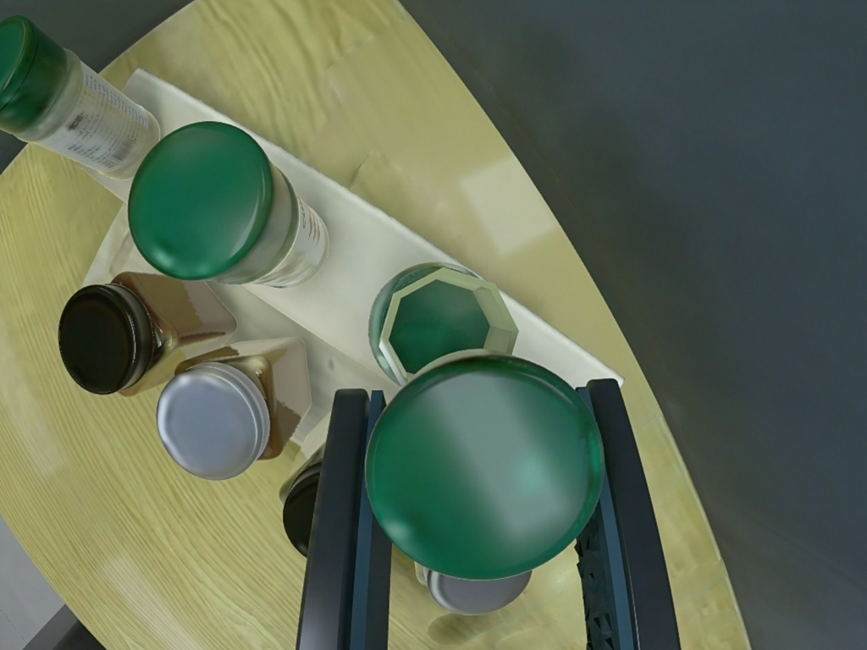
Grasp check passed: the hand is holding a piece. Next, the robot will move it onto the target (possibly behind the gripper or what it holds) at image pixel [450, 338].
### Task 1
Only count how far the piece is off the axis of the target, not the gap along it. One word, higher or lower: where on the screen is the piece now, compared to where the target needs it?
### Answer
lower
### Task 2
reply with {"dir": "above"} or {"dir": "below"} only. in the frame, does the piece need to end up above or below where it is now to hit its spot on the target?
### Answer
{"dir": "above"}
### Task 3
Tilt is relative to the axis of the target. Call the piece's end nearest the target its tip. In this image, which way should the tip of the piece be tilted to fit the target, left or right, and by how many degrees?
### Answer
Left, 8 degrees
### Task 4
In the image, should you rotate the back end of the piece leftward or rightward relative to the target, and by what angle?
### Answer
Rightward, 8°
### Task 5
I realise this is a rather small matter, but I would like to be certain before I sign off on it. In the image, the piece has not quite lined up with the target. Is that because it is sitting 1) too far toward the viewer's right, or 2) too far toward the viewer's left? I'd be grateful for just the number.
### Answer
1
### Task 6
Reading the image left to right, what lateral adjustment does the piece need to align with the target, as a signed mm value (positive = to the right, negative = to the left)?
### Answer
-3.9 mm
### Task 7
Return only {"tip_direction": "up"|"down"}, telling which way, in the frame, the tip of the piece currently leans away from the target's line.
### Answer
{"tip_direction": "down"}
